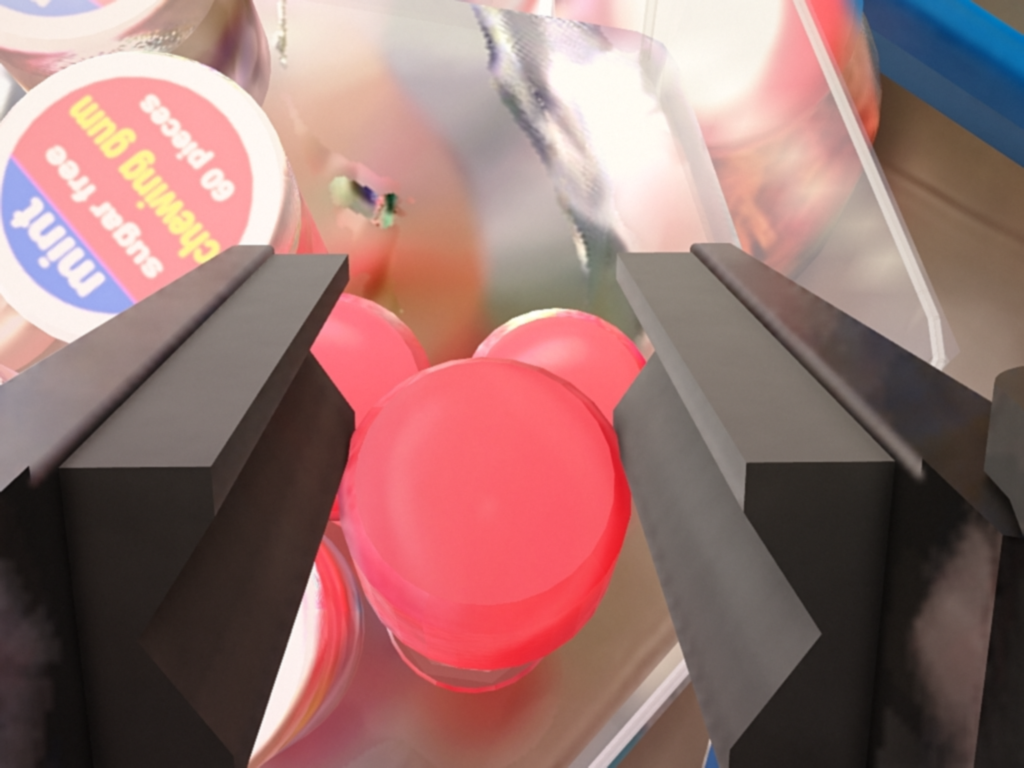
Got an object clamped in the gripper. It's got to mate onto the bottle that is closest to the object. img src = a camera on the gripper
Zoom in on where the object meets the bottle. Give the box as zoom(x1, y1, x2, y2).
zoom(260, 328, 700, 768)
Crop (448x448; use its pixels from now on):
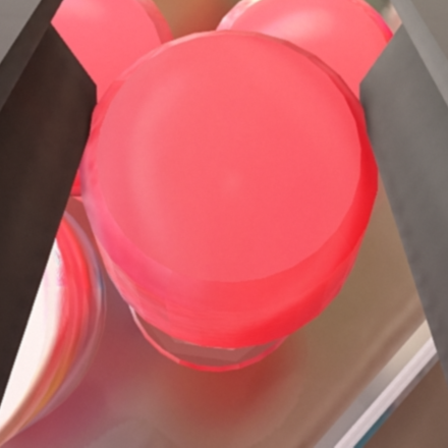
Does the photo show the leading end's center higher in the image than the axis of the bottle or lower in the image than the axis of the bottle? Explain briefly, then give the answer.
Leading end at (229, 215), bottle at (213, 274)
Gap along the axis ≈ 34.1 mm
Pushed straight on, it lands at (230, 231)
Its miss has a component of 42.6 px toward the top of the picture
Scale that way ≈ 7.41 px/mm
Offset = 42.6 / 7.41 = 5.7 mm
Answer: higher
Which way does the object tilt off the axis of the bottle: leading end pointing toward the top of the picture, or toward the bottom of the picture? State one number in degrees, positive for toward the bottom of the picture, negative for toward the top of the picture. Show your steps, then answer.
Leading end at (229, 215)
20 mm back along its center line: (229, 150)
If it were straight, that would be at (228, 201)
The difference has a component of 52.2 px toward the top of the picture
At about 10.71 px/mm, that's 52.2 / 10.71 = 4.9 mm
Its back end leans asin(4.9 / 20) = 14° that way, so its leading end points toward the bottom of the picture
Answer: 14
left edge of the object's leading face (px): (96, 215)
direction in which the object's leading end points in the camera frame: [-0.02, 0.43, 0.90]
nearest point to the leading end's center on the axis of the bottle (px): (208, 269)
